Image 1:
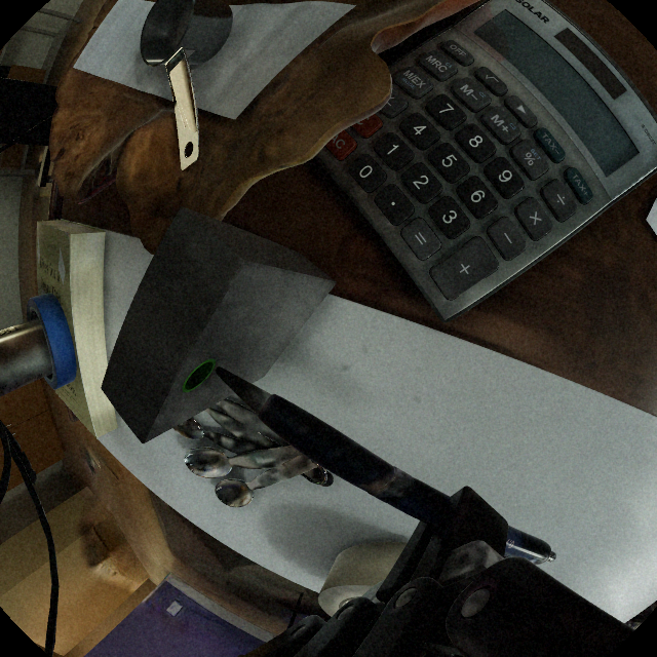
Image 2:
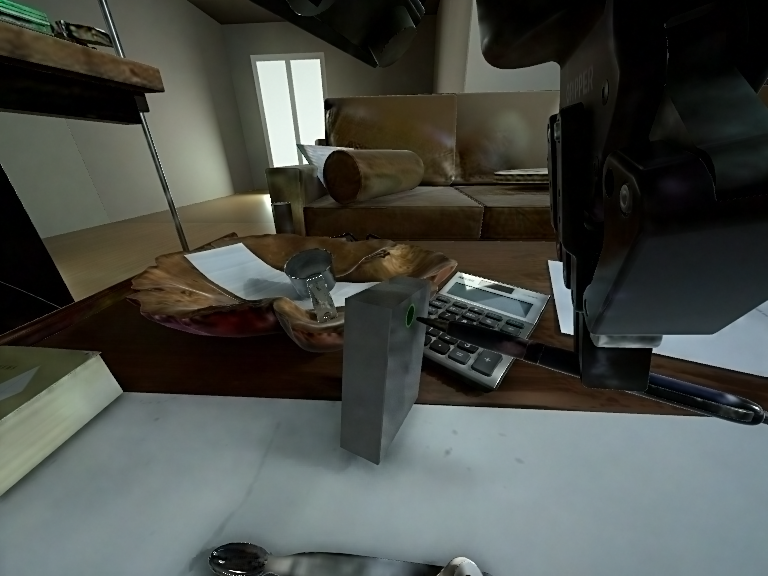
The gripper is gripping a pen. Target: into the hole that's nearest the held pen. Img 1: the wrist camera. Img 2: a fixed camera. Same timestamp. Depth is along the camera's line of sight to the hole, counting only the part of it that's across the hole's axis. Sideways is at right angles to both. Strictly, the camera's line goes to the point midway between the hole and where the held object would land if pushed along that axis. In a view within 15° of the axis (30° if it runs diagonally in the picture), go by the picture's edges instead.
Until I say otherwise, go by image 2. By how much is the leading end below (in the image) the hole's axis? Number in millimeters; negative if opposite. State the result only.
0.7
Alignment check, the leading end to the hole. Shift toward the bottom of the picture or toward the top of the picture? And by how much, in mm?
0.7 mm up
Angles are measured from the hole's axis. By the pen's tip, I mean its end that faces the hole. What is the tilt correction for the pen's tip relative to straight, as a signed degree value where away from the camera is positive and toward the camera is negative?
+7°
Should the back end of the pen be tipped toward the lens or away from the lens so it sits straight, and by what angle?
Toward the lens, 7°
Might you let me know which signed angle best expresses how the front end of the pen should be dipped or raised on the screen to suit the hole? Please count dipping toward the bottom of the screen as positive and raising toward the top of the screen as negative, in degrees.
+3°
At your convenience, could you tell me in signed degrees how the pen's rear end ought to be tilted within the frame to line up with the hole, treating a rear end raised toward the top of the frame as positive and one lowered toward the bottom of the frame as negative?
+3°
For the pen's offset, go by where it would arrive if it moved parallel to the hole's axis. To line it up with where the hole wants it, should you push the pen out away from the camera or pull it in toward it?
Pull in
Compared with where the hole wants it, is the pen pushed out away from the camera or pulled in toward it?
Pushed out
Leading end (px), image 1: (216,368)
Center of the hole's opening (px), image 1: (199,376)
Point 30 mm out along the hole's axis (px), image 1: (280,453)
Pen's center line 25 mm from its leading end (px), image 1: (291,423)
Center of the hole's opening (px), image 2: (410,315)
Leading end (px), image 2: (416,318)
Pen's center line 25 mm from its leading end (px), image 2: (464,332)
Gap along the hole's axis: 2.1 mm
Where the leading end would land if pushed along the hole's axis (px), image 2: (412,317)
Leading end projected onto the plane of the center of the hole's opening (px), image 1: (211,363)
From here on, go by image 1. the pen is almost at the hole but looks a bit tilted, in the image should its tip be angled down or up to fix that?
its tip should be angled up.
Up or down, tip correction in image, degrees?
Up 7°
